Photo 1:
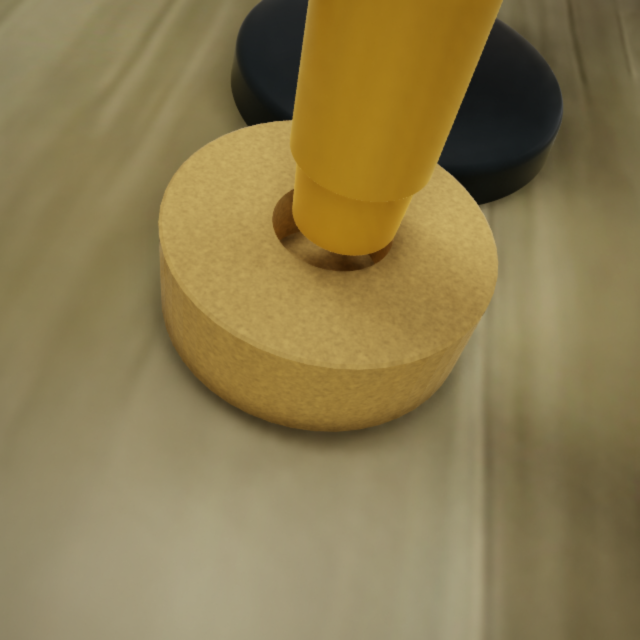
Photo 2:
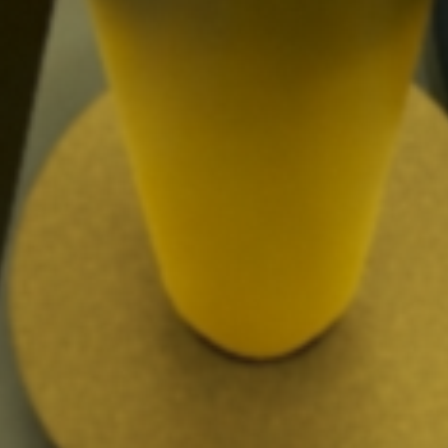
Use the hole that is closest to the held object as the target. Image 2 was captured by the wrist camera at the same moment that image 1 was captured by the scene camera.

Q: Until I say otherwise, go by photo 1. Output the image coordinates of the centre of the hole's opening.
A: (333, 224)
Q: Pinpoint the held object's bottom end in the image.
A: (344, 217)
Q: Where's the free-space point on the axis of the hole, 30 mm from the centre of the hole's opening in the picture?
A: (360, 117)
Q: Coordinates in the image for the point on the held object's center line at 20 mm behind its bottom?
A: (363, 147)
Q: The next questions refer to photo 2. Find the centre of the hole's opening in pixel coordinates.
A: (261, 268)
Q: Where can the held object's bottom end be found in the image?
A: (262, 277)
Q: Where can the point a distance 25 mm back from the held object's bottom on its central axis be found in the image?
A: (262, 233)
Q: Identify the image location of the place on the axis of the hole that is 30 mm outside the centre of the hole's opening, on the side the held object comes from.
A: (259, 215)
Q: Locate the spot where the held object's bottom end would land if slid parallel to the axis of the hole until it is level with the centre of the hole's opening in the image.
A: (262, 283)
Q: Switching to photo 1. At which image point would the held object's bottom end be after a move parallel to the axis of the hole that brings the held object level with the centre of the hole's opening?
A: (341, 230)
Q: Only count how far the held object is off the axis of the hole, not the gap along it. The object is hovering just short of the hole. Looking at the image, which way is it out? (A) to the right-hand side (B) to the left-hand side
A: A
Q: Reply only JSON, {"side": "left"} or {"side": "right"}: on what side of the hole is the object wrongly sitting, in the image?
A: {"side": "right"}
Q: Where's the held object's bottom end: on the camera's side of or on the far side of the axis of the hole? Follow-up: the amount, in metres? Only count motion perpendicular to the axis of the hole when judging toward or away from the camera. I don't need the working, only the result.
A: 0.0012 m to the camera's side
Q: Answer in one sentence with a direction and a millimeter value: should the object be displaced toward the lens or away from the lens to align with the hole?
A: It should be displaced 1.2 mm away from the lens.
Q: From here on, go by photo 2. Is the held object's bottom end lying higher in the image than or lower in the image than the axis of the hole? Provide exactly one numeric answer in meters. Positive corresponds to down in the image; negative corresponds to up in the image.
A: 0.0023
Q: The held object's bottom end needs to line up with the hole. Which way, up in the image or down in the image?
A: up
